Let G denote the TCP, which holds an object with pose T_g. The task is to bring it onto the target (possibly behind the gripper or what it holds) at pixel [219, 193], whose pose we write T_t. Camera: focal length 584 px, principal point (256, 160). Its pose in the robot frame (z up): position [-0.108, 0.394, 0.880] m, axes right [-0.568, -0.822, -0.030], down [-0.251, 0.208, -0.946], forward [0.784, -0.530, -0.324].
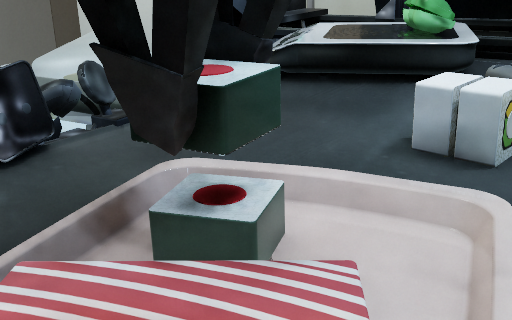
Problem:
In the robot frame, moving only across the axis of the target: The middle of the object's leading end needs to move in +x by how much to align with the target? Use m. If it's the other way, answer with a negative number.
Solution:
-0.0024

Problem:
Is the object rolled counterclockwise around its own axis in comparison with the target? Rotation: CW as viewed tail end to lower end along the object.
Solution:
No

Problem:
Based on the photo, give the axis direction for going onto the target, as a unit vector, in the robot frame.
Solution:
[0.00, 0.00, -1.00]

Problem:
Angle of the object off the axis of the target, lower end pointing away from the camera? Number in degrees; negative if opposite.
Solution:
0

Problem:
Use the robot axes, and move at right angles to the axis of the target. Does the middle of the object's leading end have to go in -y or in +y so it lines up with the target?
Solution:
-y

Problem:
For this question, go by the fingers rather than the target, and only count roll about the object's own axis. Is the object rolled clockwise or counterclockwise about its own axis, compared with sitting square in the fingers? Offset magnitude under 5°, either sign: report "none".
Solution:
Clockwise

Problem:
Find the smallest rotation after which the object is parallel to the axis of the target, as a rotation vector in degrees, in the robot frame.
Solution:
[0, 0, 0]

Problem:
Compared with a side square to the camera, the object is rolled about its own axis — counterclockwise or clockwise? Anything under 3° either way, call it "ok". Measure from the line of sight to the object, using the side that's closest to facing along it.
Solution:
Clockwise

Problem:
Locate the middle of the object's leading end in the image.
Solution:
(208, 133)

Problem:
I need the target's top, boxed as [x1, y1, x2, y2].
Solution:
[145, 171, 286, 221]

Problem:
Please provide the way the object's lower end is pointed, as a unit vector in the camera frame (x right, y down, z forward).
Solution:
[0.03, 0.94, 0.33]

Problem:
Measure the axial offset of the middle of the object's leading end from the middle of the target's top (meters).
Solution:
0.0213

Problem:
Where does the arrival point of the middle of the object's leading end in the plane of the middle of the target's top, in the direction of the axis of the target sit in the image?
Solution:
(211, 192)

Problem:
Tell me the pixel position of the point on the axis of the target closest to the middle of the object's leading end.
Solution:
(216, 134)

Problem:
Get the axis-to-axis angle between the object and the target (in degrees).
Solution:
0
